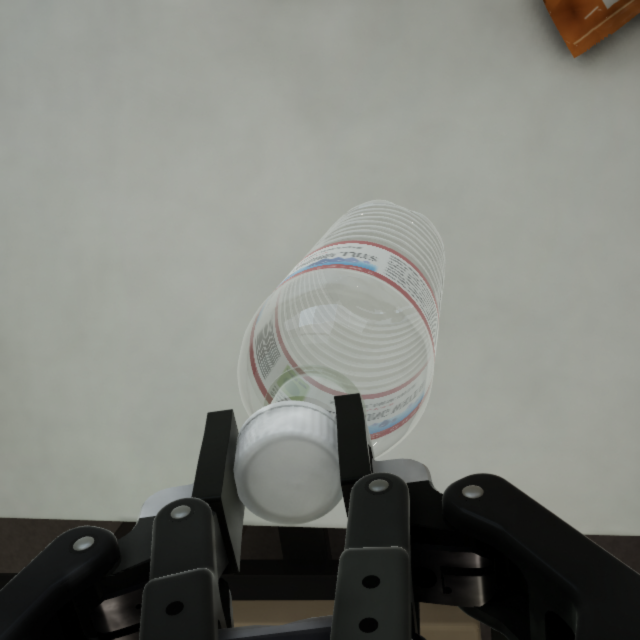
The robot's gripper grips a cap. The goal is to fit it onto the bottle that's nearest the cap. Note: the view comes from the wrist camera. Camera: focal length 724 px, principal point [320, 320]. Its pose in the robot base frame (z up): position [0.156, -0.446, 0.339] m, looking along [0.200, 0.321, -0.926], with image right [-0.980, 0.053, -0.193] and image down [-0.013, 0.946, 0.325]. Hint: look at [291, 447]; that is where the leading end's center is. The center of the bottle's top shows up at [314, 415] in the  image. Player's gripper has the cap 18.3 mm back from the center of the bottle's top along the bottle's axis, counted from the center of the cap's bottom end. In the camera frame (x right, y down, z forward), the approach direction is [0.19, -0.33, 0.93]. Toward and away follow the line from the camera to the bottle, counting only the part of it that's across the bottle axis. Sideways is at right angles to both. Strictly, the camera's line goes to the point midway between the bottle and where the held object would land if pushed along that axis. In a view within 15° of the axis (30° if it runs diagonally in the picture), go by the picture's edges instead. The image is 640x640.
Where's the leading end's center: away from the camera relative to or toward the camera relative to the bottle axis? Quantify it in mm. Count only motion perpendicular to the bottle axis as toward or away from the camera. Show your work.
Leading end at [291, 447], bottle at [314, 415]
Gap along the axis ≈ 18.3 mm
Pushed straight on, it lands at [306, 416]
Its miss has a component of 4.1 px away from the camera
Scale that way ≈ 3.11 px/mm
Offset = 4.1 / 3.11 = 1.3 mm
Answer: away, 1.3 mm

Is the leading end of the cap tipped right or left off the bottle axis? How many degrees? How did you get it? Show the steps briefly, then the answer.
Leading end at [291, 447]
10 mm back along its center line: [290, 469]
If it were straight, that would be at [282, 467]
The difference has a component of 8.9 px right
At about 4.06 px/mm, that's 8.9 / 4.06 = 2.2 mm
Its tail end leans asin(2.2 / 10) = 13° that way, so its leading end points left
Answer: left, 13 degrees

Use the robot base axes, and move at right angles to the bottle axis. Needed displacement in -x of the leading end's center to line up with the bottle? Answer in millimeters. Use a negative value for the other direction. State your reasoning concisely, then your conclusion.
Move right ≈ 1.9 mm, along [-0.90, 0.43, 0.00]
Move away from the camera ≈ -1.3 mm, along [0.43, 0.90, 0.00]
x: 1.9 × -0.9 + -1.3 × 0.43 = -2.3 mm
Answer: +2.3

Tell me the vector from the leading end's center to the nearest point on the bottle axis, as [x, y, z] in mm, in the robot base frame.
[-2.3, -0.4, 0.0]

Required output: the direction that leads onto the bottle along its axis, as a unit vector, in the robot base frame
[0.00, 0.00, -1.00]

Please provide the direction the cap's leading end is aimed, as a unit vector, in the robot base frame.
[0.21, -0.06, -0.97]
